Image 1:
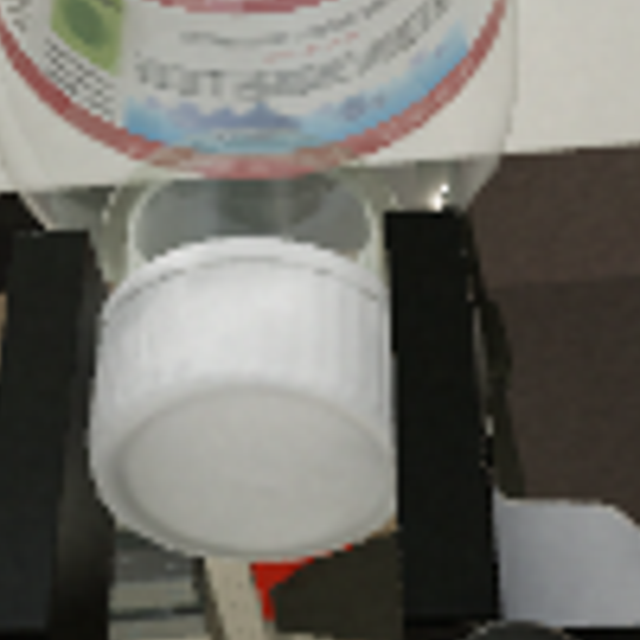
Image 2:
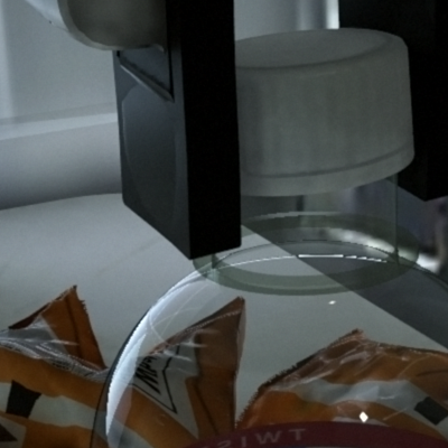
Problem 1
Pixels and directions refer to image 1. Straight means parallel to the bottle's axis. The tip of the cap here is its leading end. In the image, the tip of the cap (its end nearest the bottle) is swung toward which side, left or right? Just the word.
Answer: right

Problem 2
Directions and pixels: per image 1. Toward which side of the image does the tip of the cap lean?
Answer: Right
